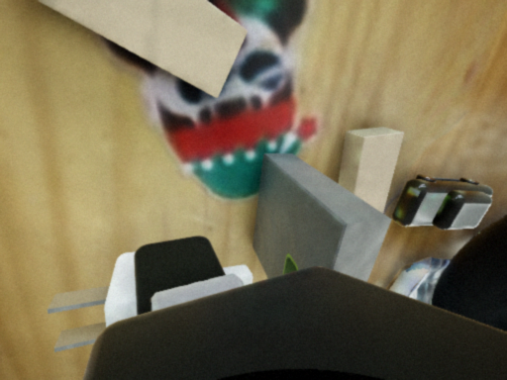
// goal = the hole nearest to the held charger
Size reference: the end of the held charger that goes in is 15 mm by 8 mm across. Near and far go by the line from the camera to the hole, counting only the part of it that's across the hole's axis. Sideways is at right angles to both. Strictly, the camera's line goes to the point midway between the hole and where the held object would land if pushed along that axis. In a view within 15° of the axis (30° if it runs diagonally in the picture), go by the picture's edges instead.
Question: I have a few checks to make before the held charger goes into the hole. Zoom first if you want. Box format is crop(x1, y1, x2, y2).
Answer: crop(40, 100, 320, 380)
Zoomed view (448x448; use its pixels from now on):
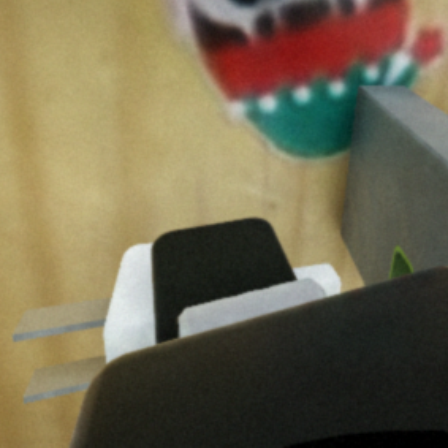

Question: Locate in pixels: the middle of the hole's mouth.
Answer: [399, 284]

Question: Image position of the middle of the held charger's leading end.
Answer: [335, 297]

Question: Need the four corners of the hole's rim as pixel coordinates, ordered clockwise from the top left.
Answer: [396, 247], [413, 272], [401, 322], [387, 295]

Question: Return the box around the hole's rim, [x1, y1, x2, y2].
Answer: [387, 247, 413, 322]

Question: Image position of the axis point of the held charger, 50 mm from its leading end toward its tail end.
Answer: [73, 347]

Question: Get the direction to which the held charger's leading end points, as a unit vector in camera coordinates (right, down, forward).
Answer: [0.93, -0.03, 0.37]

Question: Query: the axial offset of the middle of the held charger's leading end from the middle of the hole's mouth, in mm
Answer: 17 mm

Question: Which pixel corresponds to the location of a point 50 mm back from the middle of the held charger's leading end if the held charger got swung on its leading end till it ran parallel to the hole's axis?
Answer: [78, 342]

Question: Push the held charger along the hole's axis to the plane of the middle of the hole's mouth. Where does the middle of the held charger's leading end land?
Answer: [403, 285]

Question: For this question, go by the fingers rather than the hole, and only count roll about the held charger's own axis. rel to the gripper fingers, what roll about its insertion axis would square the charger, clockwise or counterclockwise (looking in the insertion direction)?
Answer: clockwise

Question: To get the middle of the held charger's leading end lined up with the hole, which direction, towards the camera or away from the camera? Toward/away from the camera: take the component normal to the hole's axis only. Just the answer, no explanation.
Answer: Away

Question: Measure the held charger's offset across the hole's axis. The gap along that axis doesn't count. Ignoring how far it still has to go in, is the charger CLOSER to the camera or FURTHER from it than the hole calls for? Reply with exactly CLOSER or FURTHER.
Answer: CLOSER

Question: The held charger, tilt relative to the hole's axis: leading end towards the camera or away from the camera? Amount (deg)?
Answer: Away, 4 degrees

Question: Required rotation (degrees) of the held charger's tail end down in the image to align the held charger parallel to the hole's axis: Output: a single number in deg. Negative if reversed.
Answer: -1

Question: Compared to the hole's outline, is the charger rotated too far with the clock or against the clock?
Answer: against

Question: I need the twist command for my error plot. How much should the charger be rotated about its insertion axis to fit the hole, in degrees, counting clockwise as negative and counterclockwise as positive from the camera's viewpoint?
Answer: -9°
